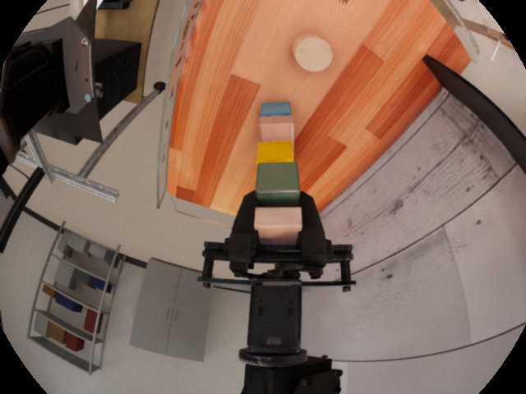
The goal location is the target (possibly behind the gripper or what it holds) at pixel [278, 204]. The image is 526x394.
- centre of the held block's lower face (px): [278, 218]
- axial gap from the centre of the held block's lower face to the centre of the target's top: 9 mm
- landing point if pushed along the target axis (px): [278, 208]
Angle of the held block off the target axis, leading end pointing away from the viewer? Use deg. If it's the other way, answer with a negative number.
-1
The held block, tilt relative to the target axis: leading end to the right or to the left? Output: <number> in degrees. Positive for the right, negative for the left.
0
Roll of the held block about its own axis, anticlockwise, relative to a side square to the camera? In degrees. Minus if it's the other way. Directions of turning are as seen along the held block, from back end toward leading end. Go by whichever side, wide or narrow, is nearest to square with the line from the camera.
2
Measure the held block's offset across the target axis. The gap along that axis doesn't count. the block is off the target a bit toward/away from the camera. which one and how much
away, 5 mm
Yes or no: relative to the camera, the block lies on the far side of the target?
Yes
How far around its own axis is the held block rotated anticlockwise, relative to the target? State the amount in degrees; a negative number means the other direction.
-1
